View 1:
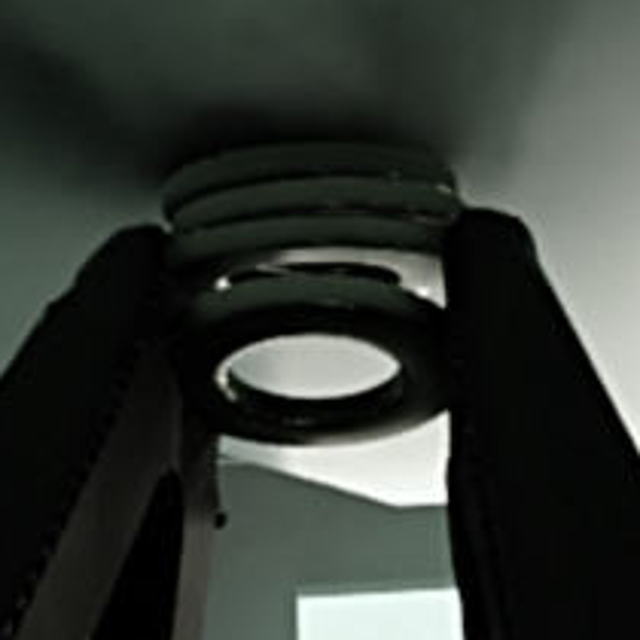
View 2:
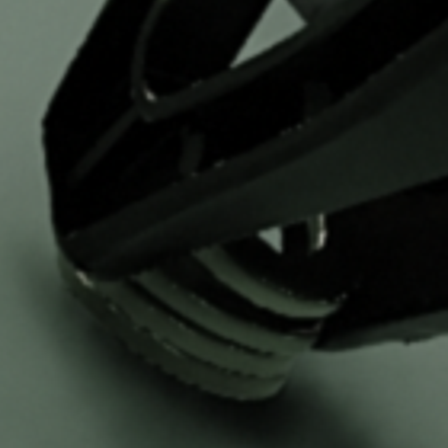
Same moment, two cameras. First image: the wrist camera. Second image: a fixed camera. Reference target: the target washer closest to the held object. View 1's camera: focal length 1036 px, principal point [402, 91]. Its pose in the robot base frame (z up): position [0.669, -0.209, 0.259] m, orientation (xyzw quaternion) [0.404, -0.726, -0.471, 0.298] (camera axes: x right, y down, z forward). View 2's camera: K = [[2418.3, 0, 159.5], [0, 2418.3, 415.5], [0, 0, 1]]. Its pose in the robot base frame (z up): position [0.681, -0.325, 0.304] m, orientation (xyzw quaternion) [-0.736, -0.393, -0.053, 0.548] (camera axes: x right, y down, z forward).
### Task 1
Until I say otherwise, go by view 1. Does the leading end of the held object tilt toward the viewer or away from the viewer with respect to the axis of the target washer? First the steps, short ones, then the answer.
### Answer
If it were straight, the held object would be seen about 82° from end-on
It's seen about 62° from end-on
Its rear end leans 82 - 62 = 20° toward the viewer, so its leading end points away from the viewer
Answer: away
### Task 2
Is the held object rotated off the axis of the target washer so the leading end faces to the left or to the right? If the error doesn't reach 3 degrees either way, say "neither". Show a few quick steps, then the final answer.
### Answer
Leading end at [314, 356]
10 mm back along its center line: [310, 519]
If it were straight, that would be at [317, 529]
The difference has a component of 7.2 px to the left
At about 17.53 px/mm, that's 7.2 / 17.53 = 0.4 mm
Its rear end leans asin(0.4 / 10) = 2° that way, so its leading end points to the right
Answer: neither
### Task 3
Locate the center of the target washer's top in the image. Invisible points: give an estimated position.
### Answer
[313, 284]
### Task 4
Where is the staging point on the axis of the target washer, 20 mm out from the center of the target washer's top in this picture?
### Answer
[320, 630]
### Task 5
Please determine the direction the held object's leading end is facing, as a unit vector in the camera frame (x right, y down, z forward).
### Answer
[-0.03, -0.74, 0.67]
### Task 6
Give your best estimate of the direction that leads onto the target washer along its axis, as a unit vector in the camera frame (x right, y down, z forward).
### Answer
[-0.05, -0.92, 0.38]
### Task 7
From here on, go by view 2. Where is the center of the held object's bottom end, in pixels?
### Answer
[250, 205]
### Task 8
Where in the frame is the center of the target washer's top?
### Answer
[214, 251]
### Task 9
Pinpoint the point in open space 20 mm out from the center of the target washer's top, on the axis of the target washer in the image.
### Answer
[361, 26]
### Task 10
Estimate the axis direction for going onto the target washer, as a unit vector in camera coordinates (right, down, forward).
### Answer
[-0.51, 0.77, 0.39]
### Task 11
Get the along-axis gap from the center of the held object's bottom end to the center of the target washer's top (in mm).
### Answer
4.7
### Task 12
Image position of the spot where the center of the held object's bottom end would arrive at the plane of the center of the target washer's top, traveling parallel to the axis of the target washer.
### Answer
[217, 256]
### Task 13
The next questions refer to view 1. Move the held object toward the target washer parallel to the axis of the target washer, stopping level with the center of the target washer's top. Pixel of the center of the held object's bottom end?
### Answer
[312, 281]
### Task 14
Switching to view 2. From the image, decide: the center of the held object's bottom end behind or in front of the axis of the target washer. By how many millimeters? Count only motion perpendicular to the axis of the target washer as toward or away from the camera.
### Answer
0.5 mm in front
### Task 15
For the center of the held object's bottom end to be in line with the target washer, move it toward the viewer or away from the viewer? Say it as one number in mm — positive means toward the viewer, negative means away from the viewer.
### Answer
-0.5
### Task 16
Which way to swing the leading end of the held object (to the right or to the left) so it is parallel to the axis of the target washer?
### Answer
right
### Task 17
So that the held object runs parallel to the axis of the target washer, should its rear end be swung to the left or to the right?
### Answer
left
